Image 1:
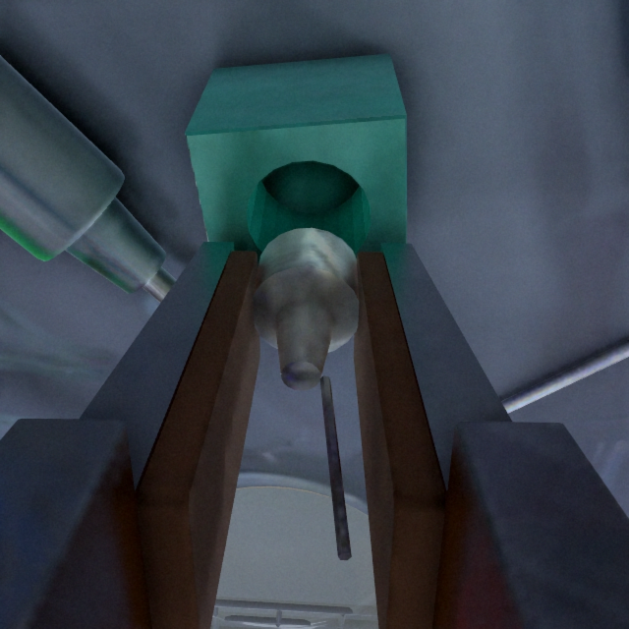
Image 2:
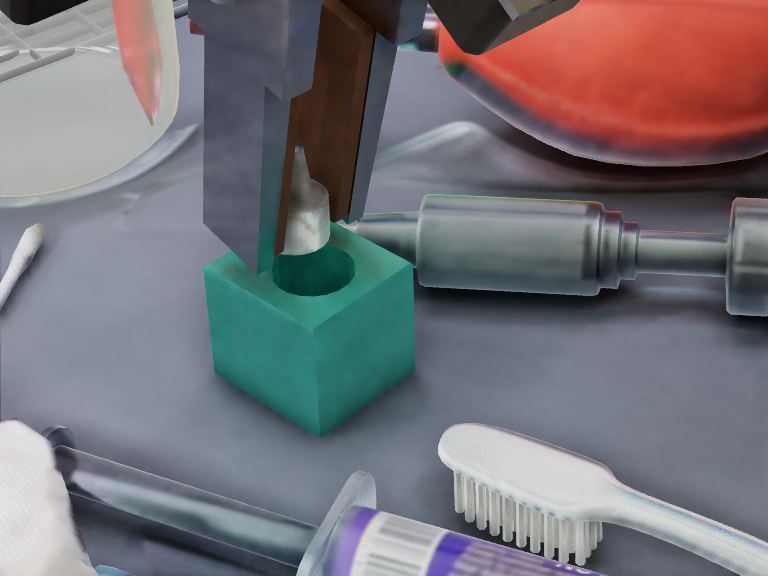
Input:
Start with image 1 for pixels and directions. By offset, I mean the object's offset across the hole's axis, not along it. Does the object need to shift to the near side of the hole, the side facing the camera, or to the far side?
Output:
near
